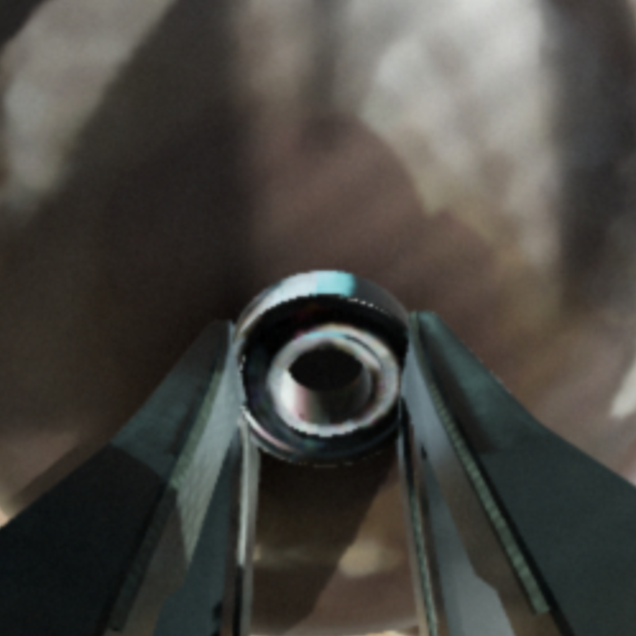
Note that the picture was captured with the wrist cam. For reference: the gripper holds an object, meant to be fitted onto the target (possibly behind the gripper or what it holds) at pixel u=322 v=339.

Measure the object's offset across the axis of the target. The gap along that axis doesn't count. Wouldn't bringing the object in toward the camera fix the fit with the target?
Yes
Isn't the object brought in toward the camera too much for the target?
No
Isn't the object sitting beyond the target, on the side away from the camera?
Yes
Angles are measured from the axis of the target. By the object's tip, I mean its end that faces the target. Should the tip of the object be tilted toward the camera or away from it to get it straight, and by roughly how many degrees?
Away from the camera, 5°
